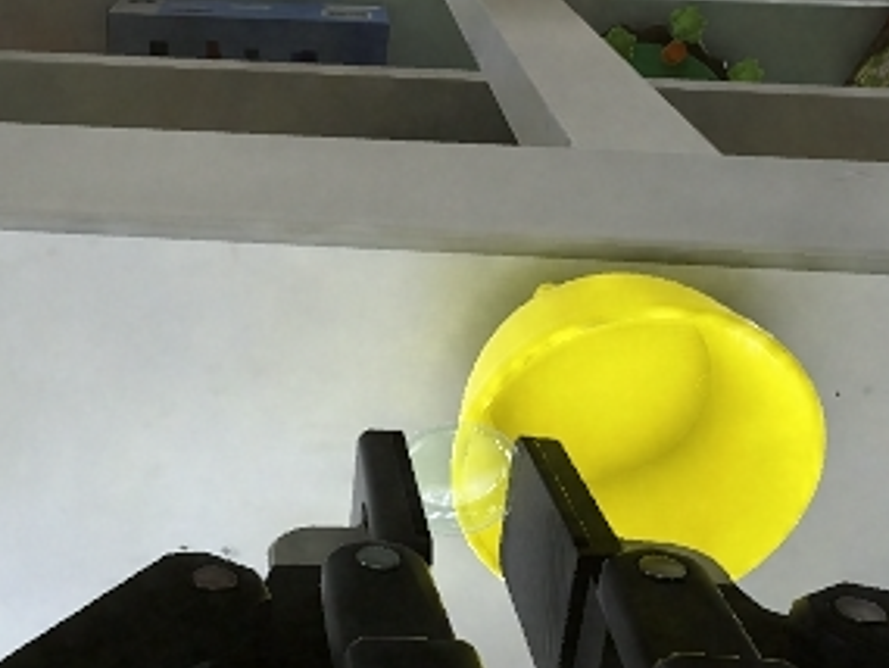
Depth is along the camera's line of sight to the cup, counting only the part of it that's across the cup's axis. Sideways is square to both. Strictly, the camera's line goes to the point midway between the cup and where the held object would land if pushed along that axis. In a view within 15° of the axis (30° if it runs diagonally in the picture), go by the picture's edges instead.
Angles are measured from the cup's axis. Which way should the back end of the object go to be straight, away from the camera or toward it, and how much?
Toward the camera, 7 degrees.
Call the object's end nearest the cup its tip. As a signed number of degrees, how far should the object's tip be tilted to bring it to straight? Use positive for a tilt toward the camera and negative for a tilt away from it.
-7°
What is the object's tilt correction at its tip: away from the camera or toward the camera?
The tip needs 7° away from the camera.
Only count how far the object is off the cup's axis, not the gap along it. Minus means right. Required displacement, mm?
-25.6 mm
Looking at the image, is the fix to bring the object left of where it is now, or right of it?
The fix is to bring it right.
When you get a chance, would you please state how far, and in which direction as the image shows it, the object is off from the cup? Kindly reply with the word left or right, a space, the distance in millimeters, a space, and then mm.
left 25.6 mm
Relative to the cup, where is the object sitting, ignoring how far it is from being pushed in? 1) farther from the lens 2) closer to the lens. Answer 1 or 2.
2
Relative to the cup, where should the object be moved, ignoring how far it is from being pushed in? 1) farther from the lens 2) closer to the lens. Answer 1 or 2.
1
